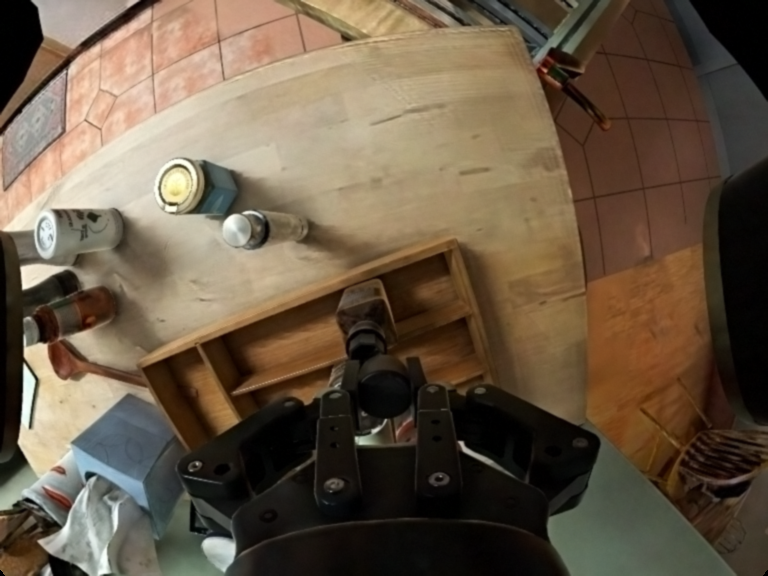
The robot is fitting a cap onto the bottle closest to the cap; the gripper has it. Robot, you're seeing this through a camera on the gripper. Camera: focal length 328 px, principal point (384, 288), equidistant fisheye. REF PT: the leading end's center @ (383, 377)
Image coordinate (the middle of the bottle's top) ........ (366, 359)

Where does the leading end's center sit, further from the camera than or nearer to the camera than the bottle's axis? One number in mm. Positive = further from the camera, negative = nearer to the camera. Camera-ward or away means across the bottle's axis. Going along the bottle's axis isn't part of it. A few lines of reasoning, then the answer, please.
Leading end at (383, 377), bottle at (366, 359)
Gap along the axis ≈ 17.2 mm
Pushed straight on, it lands at (382, 364)
Its miss has a component of 5.4 px further from the camera
Scale that way ≈ 1.59 px/mm
Offset = 5.4 / 1.59 = 3.4 mm
Answer: 3.4
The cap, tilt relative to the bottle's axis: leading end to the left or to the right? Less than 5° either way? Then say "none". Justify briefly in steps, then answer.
Leading end at (383, 377)
20 mm back along its center line: (384, 395)
If it were straight, that would be at (385, 395)
The difference has a component of 0.7 px to the left
At about 2.14 px/mm, that's 0.7 / 2.14 = 0.3 mm
Its back end leans asin(0.3 / 20) = 1° that way, so its leading end points to the right
Answer: none
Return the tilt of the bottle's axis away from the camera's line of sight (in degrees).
23°
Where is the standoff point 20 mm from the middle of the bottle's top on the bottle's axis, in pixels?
(366, 374)
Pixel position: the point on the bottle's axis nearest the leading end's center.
(366, 372)
